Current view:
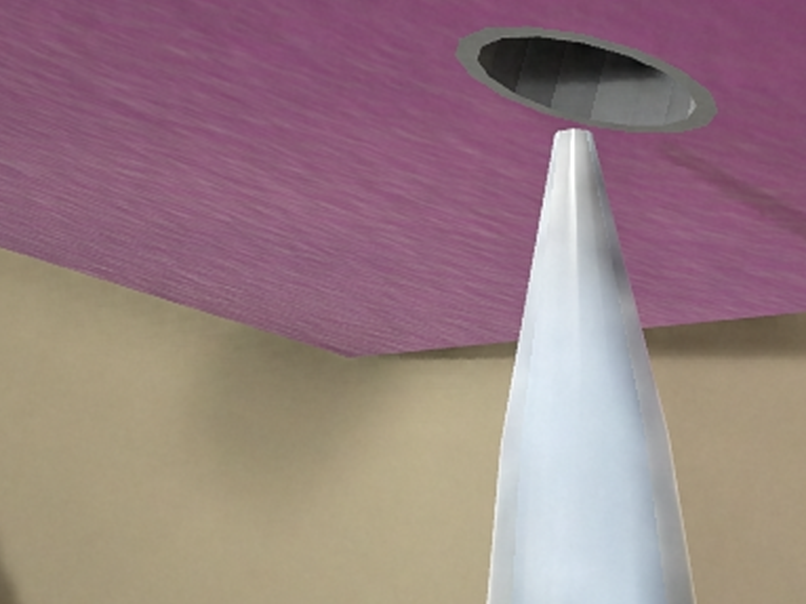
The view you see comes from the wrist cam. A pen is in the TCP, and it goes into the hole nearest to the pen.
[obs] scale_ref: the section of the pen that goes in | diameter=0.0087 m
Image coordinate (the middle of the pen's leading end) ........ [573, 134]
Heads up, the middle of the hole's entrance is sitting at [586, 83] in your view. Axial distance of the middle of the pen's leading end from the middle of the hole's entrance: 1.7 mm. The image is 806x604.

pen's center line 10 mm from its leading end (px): [582, 365]
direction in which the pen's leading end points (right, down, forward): [-0.06, -0.95, 0.30]
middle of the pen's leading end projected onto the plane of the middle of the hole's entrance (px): [582, 98]
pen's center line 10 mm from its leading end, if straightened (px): [516, 359]
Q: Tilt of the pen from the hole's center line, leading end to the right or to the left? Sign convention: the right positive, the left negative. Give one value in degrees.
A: -15.8
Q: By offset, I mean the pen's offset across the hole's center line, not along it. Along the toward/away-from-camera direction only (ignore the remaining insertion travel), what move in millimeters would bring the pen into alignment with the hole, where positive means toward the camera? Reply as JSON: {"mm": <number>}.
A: {"mm": 2.1}
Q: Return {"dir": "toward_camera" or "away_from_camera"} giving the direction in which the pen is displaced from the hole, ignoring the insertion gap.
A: {"dir": "away_from_camera"}
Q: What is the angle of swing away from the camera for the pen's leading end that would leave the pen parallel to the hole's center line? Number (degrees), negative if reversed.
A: +0.1
